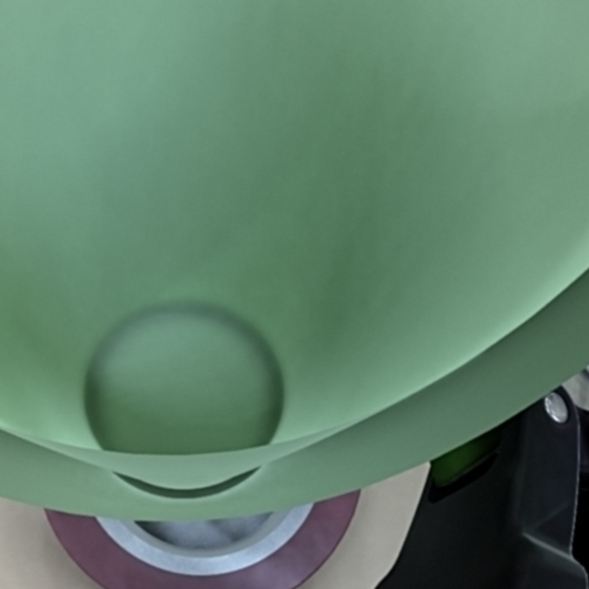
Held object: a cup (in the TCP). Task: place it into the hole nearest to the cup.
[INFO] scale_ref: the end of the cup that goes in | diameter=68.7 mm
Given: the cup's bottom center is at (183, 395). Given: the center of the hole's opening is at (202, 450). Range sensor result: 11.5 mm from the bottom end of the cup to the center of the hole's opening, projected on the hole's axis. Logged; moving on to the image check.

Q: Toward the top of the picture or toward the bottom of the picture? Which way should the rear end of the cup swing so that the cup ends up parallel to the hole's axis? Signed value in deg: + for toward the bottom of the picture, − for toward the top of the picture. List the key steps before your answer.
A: Bottom at (183, 395)
50 mm back along its center line: (181, 313)
If it were straight, that would be at (183, 329)
The difference has a component of 16.1 px toward the top of the picture
At about 4.55 px/mm, that's 16.1 / 4.55 = 3.5 mm
Its rear end leans asin(3.5 / 50) = 4° that way, so its bottom points toward the bottom of the picture
Answer: 4

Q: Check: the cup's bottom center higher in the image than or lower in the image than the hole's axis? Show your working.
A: Bottom at (183, 395), hole at (202, 450)
Gap along the axis ≈ 11.5 mm
Pushed straight in, it lands at (184, 403)
Its miss has a component of 47.2 px toward the top of the picture
Scale that way ≈ 2.87 px/mm
Offset = 47.2 / 2.87 = 16.4 mm
Answer: higher

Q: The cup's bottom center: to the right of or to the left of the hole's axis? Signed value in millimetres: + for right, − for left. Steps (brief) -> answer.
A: Bottom at (183, 395), hole at (202, 450)
Gap along the axis ≈ 11.5 mm
Pushed straight in, it lands at (184, 403)
Its miss has a component of 18.7 px left
Scale that way ≈ 2.94 px/mm
Offset = 18.7 / 2.94 = 6.4 mm
Answer: -6.4

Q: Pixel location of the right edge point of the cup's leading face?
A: (284, 394)

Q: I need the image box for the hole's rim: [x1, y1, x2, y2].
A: [95, 349, 307, 558]
